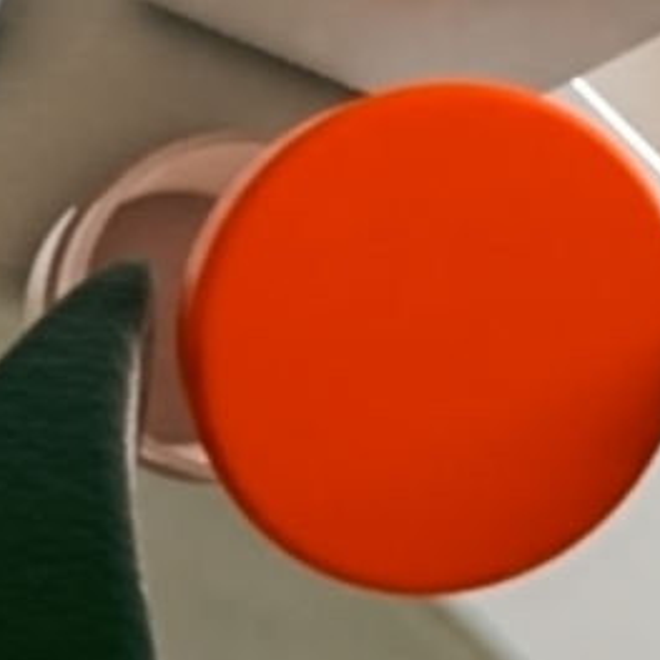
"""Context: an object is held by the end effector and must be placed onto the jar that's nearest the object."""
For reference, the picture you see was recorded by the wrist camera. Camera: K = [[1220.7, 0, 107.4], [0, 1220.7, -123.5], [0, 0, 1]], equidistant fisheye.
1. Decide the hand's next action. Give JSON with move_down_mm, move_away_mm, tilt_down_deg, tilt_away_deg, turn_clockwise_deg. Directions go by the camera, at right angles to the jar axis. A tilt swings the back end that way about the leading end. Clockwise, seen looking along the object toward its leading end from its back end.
{"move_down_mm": -6.5, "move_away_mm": -10.0, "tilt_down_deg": -7, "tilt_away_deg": 9, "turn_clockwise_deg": 0}
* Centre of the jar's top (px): (247, 303)
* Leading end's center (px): (414, 329)
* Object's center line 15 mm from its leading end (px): (450, 343)
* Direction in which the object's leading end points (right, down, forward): [-0.01, 0.26, 0.97]
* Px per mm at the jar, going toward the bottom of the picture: 7.0

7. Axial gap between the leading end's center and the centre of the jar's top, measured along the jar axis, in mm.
Can't tell exactly from nearly end-on: roughly 32 to 50 mm. A look from the side would settle it.
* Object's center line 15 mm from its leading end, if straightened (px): (468, 322)
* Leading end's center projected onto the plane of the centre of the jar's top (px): (320, 338)
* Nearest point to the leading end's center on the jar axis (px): (325, 287)
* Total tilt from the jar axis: 11.2 degrees
